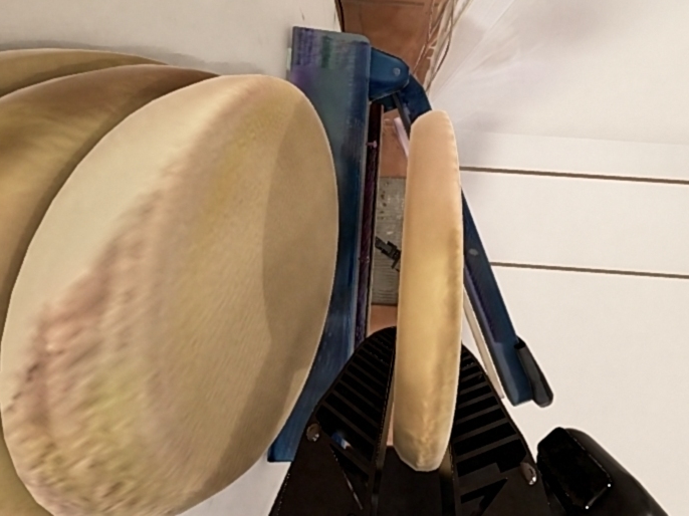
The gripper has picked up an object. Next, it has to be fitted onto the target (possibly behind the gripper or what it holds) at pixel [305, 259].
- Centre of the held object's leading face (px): (404, 266)
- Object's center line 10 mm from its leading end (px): (423, 268)
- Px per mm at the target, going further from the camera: 0.7
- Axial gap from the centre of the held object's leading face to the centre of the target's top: 48.6 mm
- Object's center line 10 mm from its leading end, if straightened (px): (423, 268)
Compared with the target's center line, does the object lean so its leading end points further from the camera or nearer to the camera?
Further
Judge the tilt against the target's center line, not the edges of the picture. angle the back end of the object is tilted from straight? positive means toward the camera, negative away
+6°
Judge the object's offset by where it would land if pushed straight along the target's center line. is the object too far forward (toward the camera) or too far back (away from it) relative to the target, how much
too far back, 18.5 mm
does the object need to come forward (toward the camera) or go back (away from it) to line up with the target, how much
forward, 18.5 mm
